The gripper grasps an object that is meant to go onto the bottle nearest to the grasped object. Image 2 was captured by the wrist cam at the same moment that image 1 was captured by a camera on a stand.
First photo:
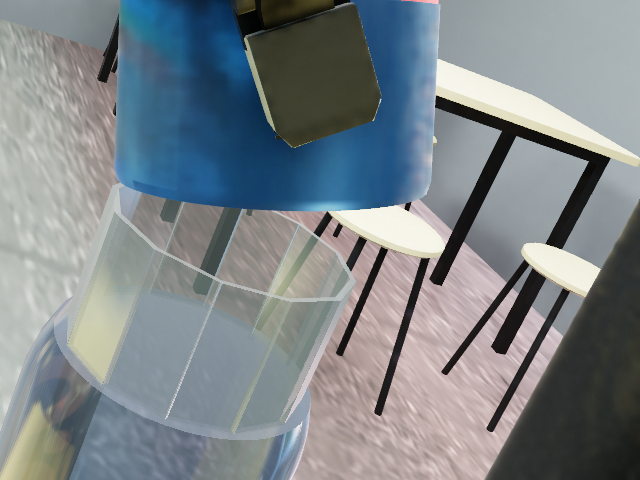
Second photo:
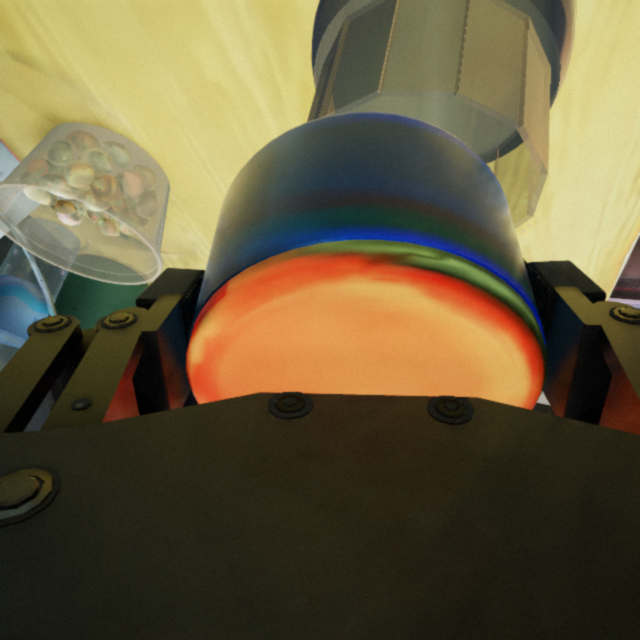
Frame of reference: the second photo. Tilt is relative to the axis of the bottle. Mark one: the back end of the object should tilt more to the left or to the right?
left

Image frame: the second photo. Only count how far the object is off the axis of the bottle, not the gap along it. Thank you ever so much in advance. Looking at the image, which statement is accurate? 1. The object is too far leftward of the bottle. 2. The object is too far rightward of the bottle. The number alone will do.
1

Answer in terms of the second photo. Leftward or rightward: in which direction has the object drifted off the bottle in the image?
Leftward

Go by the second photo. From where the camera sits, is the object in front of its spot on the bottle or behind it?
behind

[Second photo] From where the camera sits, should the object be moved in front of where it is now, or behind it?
in front

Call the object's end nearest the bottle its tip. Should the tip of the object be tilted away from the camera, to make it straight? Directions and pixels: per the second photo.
No
